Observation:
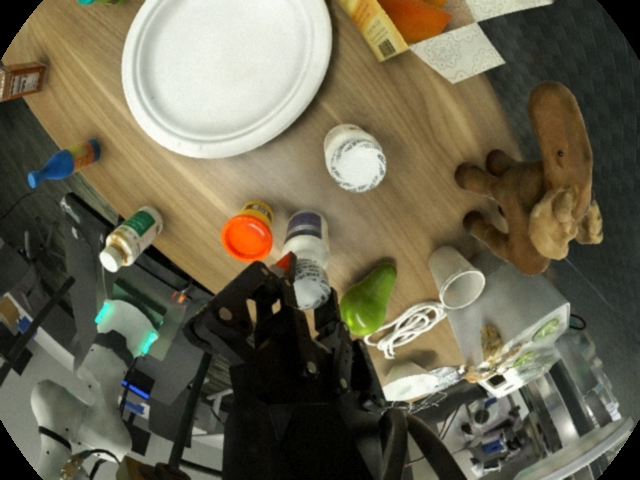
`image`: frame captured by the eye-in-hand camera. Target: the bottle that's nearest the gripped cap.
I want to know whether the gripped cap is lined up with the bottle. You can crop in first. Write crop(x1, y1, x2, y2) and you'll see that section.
crop(270, 220, 370, 320)
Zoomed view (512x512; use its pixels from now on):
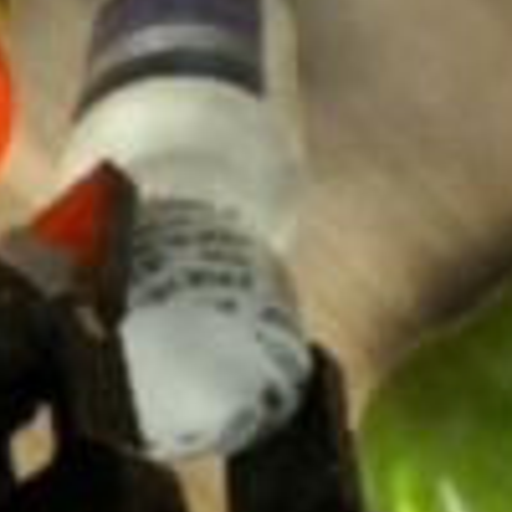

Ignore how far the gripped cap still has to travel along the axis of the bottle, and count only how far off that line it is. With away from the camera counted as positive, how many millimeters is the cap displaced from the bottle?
-5 mm

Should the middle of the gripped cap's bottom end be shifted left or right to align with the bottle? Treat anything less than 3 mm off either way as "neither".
neither
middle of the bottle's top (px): (178, 266)
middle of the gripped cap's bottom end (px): (177, 300)
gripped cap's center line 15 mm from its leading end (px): (174, 363)
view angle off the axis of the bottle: 39°
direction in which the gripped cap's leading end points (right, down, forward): [-0.02, -0.51, 0.86]
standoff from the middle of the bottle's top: 15 mm
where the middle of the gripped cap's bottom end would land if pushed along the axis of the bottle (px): (180, 243)
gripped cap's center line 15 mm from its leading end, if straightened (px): (174, 364)
